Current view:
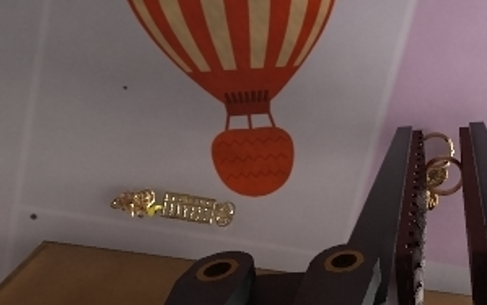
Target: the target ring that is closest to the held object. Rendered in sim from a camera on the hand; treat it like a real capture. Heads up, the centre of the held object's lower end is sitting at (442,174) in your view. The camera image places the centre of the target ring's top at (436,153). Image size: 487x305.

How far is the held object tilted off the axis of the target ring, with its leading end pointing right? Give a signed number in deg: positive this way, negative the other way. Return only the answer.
8.8
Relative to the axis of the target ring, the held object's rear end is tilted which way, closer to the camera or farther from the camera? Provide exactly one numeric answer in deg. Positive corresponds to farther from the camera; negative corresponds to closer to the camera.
0.0
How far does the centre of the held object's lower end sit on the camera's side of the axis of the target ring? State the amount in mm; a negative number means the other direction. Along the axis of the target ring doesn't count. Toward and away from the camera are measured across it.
-0.1
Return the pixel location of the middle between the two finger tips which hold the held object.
(443,164)
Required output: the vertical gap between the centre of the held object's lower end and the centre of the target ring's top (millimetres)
15.9 mm
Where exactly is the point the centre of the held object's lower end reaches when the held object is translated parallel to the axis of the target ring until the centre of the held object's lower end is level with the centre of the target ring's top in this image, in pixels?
(435,153)
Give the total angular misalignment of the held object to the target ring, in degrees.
8.8°
